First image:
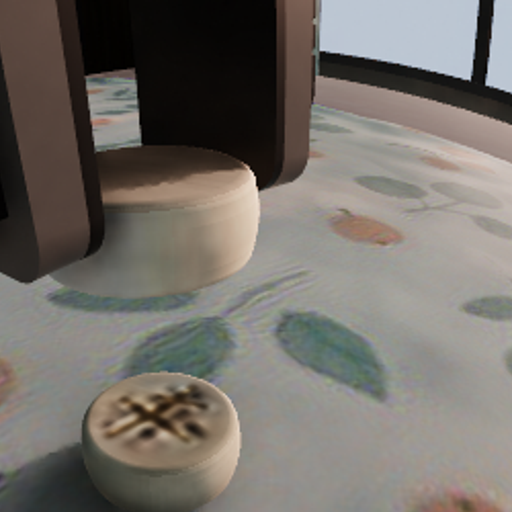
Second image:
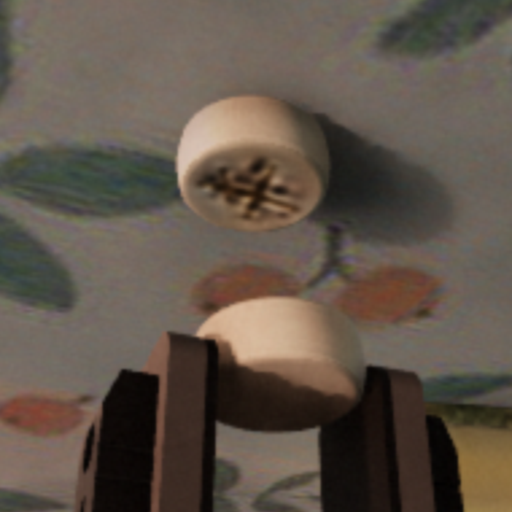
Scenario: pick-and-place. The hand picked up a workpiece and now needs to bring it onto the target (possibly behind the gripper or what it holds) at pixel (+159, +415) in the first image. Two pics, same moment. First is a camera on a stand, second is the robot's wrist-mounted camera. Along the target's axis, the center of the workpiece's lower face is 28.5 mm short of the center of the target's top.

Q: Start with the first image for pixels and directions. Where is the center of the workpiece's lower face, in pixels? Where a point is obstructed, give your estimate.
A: [146, 251]
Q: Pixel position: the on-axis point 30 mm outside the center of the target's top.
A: [146, 227]
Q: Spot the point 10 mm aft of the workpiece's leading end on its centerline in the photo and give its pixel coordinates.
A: [140, 169]
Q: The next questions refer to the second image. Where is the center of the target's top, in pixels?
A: [253, 191]
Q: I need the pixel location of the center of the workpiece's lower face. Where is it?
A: [277, 337]
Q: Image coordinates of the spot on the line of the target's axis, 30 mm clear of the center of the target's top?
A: [253, 353]
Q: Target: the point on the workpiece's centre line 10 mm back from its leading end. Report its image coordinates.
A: [279, 399]
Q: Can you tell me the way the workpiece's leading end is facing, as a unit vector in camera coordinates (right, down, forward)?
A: [-0.05, -0.87, 0.50]
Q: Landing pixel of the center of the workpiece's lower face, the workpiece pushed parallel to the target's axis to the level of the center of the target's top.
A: [275, 184]
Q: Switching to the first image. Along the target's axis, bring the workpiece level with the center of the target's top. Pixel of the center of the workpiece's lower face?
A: [159, 433]
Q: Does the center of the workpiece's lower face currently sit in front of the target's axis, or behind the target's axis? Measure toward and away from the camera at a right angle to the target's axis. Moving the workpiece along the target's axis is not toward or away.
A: In front
